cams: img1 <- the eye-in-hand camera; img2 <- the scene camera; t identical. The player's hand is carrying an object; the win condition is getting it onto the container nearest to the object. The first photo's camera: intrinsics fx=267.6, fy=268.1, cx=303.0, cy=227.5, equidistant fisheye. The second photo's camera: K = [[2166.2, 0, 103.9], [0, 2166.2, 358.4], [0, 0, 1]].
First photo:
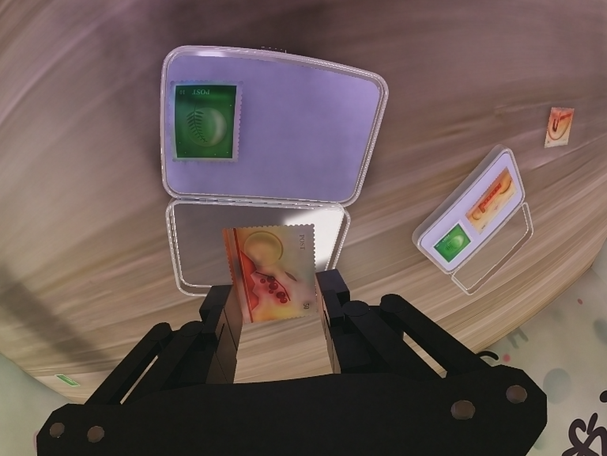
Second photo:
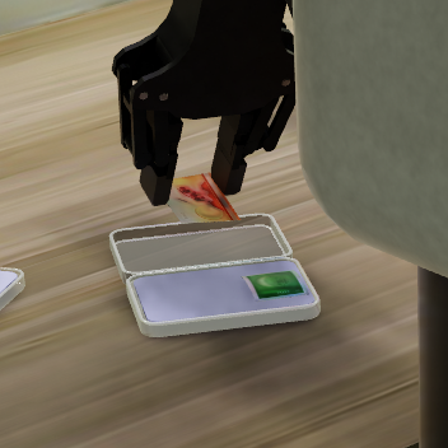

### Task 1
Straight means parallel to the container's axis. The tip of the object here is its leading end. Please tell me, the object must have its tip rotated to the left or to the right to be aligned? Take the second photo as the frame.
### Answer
To the right.
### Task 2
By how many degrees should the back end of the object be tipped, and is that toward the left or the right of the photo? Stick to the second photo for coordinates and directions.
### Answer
9°, toward the left.
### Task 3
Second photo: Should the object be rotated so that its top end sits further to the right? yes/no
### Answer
no
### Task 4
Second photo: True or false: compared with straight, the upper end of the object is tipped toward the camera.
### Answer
True
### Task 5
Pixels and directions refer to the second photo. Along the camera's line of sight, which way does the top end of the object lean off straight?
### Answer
Toward the camera
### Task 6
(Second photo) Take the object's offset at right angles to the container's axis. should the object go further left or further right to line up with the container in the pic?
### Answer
further right
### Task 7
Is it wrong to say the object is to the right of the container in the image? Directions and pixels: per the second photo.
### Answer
Yes
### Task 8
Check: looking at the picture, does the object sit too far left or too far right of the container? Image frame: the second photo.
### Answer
Too far left
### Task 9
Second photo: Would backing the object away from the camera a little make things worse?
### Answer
Yes
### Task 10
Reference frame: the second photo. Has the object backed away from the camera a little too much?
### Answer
Yes
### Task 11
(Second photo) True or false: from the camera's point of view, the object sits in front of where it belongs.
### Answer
False
